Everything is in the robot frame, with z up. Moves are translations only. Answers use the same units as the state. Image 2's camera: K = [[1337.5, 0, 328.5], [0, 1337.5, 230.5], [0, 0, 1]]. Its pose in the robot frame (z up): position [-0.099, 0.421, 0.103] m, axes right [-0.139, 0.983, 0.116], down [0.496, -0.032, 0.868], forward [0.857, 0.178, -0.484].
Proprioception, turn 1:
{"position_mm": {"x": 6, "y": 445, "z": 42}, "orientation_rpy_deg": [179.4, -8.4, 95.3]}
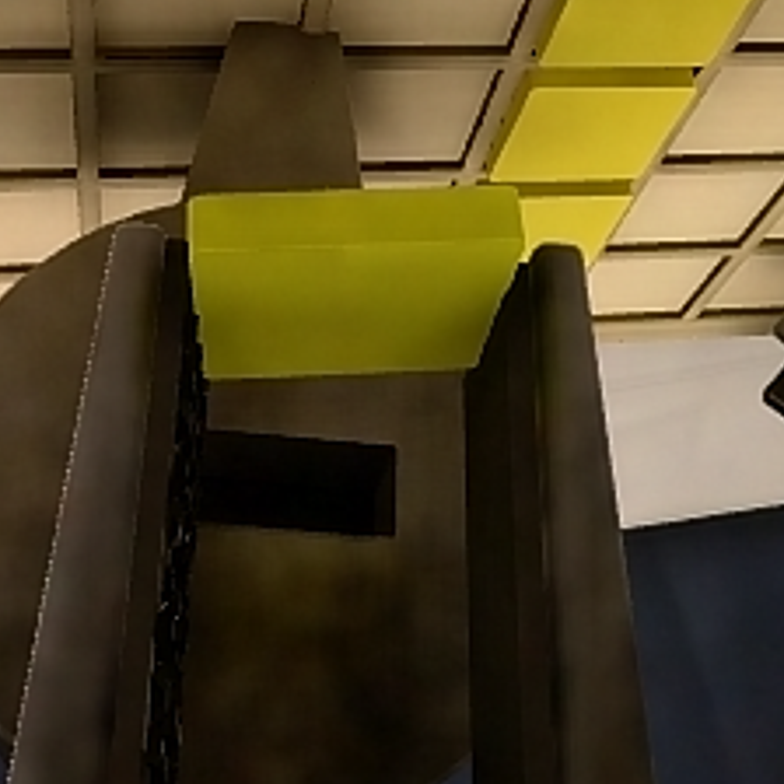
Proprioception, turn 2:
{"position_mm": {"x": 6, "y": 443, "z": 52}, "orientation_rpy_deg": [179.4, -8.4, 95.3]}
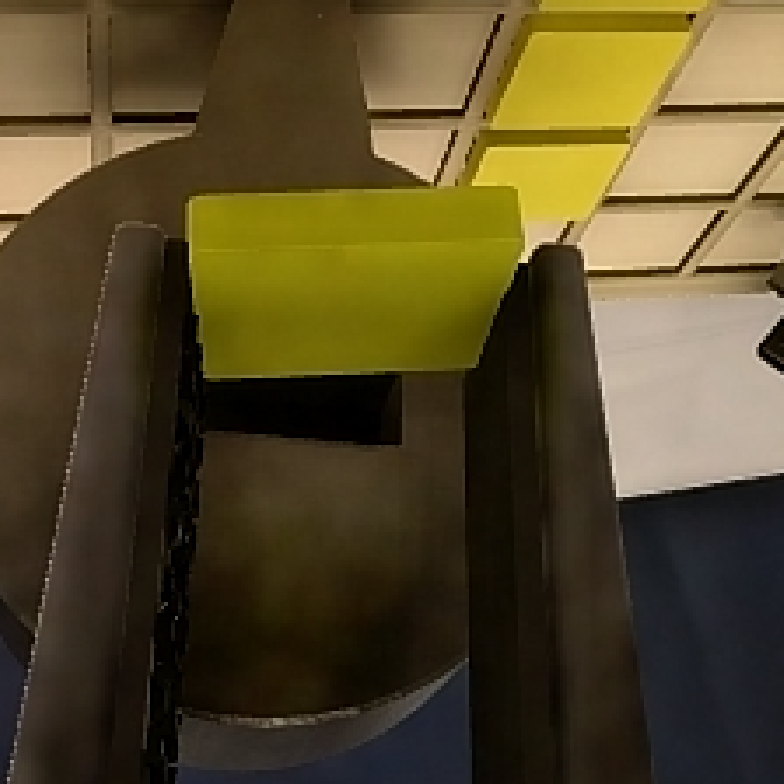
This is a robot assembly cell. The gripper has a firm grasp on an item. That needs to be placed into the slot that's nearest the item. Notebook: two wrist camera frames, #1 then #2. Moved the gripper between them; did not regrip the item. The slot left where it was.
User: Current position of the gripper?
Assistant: {"x": 6, "y": 443, "z": 52}
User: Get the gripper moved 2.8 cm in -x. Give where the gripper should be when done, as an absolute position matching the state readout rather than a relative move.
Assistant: {"x": -22, "y": 443, "z": 52}
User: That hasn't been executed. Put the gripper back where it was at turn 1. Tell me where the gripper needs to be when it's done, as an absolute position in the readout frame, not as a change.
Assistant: {"x": 6, "y": 445, "z": 42}
